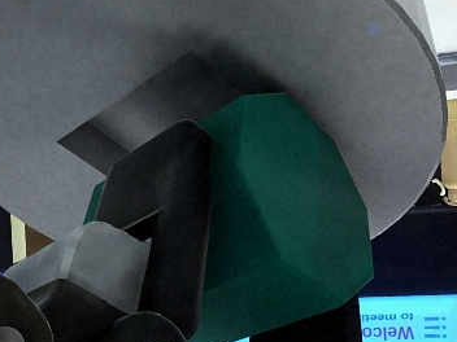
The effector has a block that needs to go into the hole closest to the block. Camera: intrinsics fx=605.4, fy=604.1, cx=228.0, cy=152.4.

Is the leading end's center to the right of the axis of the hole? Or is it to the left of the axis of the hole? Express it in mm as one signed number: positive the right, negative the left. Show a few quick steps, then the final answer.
Leading end at (234,158), hole at (184,151)
Gap along the axis ≈ 2.5 mm
Pushed straight in, it lands at (234,149)
Its miss has a component of 49.6 px to the right
Scale that way ≈ 4.59 px/mm
Offset = 49.6 / 4.59 = 10.8 mm
Answer: 10.8
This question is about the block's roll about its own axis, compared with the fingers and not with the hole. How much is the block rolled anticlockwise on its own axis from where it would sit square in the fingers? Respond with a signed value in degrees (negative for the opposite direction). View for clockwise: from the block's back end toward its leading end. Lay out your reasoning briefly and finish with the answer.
Across its leading end, its midline runs from (204,133) to (261,181)
Square in the fingers, that would run from (204,132) to (261,181)
So it's rolled about 1° anticlockwise
Answer: 1
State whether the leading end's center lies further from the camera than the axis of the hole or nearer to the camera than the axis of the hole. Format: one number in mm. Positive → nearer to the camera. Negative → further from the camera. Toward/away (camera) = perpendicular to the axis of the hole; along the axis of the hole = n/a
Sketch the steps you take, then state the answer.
Leading end at (234,158), hole at (184,151)
Gap along the axis ≈ 2.5 mm
Pushed straight in, it lands at (234,149)
Its miss has a component of 8.2 px nearer to the camera
Scale that way ≈ 3.05 px/mm
Offset = 8.2 / 3.05 = 2.7 mm
Answer: 2.7
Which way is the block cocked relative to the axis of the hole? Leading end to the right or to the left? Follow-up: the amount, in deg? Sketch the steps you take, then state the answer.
Leading end at (234,158)
30 mm back along its center line: (220,279)
If it were straight, that would be at (222,282)
The difference has a component of 2.5 px to the left
At about 5.55 px/mm, that's 2.5 / 5.55 = 0.5 mm
Its back end leans asin(0.5 / 30) = 1° that way, so its leading end points to the right
Answer: Right, 1 degree
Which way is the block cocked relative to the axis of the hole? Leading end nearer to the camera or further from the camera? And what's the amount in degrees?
Further, 2 degrees
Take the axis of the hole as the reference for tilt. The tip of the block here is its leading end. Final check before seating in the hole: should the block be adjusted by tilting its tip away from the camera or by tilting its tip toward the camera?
It should be adjusted by tilting its tip 2° toward the camera.
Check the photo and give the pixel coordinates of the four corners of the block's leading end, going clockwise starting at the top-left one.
(138,171), (281,86), (338,142), (196,214)
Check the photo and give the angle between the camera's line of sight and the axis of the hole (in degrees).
49 degrees
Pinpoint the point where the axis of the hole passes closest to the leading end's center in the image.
(183,159)
